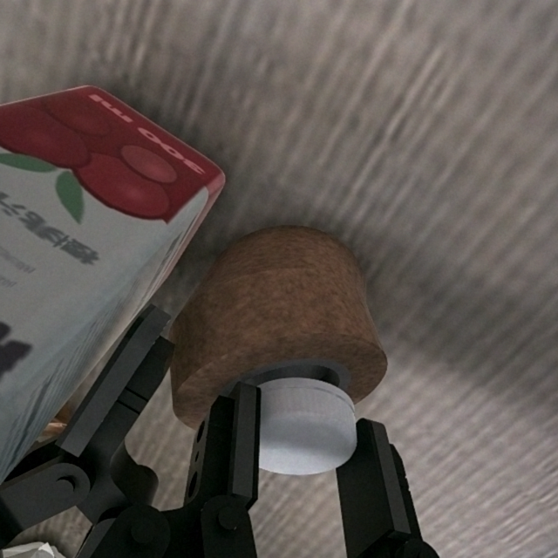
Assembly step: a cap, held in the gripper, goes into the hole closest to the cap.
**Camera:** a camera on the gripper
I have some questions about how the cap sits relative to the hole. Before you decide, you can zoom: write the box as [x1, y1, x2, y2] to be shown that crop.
[190, 240, 420, 470]
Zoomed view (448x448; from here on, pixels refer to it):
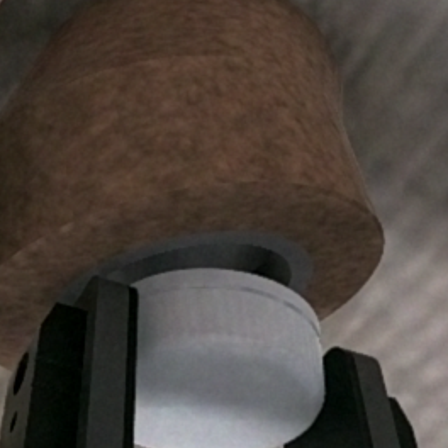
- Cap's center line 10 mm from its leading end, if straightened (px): (219, 388)
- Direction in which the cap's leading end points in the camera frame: [0.03, -0.68, 0.73]
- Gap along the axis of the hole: 6.8 mm
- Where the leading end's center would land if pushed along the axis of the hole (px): (197, 294)
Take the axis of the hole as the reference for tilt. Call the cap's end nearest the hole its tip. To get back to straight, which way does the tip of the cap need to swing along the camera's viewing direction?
Toward the camera
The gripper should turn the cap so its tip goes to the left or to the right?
So the tip goes to the left.
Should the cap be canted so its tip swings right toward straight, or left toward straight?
Left
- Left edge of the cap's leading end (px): (96, 336)
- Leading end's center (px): (206, 331)
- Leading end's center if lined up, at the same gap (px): (189, 336)
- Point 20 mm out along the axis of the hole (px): (207, 412)
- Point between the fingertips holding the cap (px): (215, 377)
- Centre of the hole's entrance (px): (181, 300)
